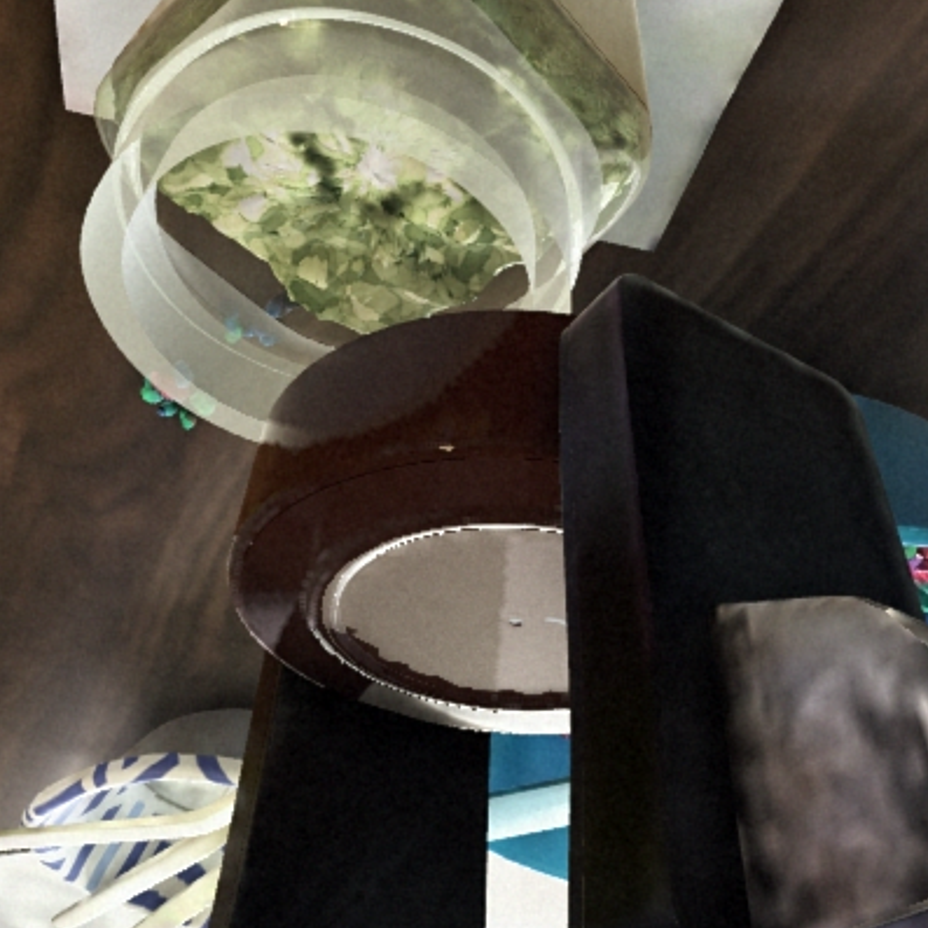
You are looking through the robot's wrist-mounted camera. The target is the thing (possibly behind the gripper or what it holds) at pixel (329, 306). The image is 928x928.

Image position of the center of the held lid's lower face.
(521, 488)
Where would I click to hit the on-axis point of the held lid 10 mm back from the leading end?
(516, 594)
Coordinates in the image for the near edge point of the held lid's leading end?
(570, 308)
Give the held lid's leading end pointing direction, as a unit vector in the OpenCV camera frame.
[0.04, -0.69, 0.73]
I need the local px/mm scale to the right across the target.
12.9
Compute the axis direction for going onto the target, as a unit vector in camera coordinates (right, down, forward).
[0.04, -0.64, 0.76]
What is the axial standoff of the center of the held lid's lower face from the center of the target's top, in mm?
4
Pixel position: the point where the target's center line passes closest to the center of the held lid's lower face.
(321, 337)
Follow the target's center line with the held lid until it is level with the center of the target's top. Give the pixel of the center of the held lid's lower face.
(522, 457)
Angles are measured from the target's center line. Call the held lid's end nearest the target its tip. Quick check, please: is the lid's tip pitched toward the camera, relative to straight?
Yes
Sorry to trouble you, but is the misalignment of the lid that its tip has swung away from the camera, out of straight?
No
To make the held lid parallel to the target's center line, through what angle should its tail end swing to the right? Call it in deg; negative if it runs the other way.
0
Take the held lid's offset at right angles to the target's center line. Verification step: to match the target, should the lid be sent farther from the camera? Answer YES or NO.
NO
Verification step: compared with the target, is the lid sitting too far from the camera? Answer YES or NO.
YES
